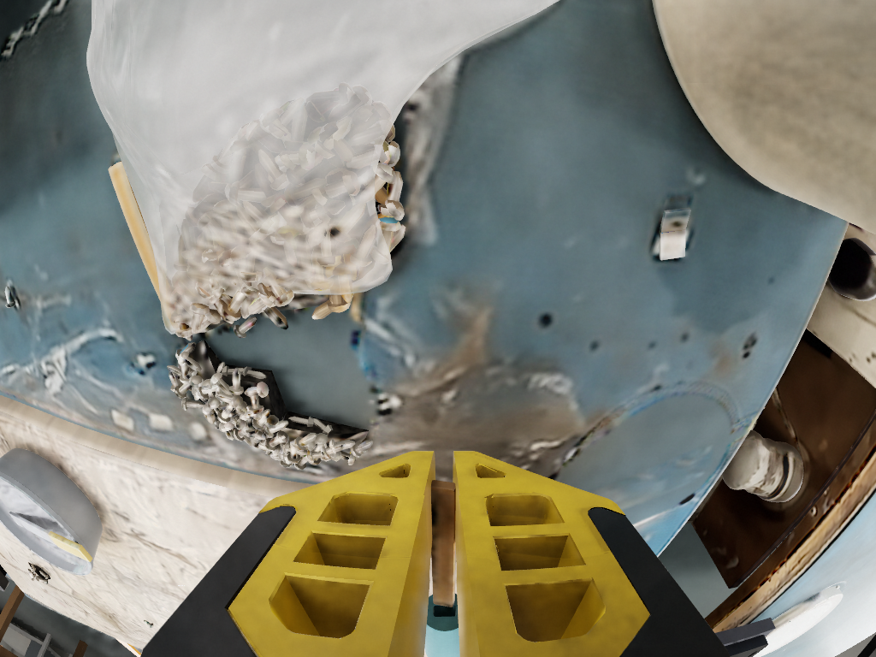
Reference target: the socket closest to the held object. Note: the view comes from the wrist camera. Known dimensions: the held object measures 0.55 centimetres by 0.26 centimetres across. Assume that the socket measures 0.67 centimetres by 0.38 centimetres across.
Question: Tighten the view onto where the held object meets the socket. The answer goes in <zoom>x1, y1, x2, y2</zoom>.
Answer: <zoom>370, 490, 520, 640</zoom>
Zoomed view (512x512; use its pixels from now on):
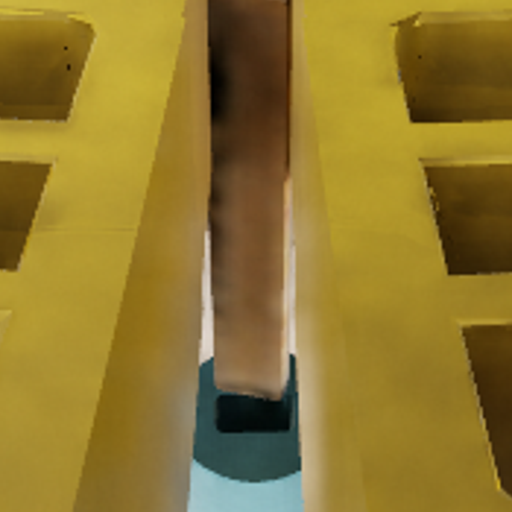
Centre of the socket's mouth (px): (254, 413)
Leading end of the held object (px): (251, 385)
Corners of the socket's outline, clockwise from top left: (214, 394), (294, 393), (296, 431), (214, 432)
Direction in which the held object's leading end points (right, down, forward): [0.01, 0.92, 0.39]
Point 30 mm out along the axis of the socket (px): (254, 229)
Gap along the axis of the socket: 9.6 mm
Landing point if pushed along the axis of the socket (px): (251, 434)

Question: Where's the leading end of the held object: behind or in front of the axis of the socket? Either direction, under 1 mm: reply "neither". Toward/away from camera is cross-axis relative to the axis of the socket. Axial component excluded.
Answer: In front

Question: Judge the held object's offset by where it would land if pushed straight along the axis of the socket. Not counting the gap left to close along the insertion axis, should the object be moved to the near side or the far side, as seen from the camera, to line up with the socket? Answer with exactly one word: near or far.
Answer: far

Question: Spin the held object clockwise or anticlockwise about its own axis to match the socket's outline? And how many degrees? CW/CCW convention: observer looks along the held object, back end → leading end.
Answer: Anticlockwise, 13.4°

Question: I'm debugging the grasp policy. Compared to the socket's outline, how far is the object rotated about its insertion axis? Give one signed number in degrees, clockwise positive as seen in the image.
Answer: 13.4°

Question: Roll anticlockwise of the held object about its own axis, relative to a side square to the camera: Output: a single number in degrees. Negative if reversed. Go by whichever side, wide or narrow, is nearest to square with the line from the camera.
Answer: -12.9

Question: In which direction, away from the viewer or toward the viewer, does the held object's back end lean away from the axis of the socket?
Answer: Away

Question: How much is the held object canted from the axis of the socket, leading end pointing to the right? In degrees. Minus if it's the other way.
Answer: 0.1
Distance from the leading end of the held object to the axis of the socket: 2.1 mm
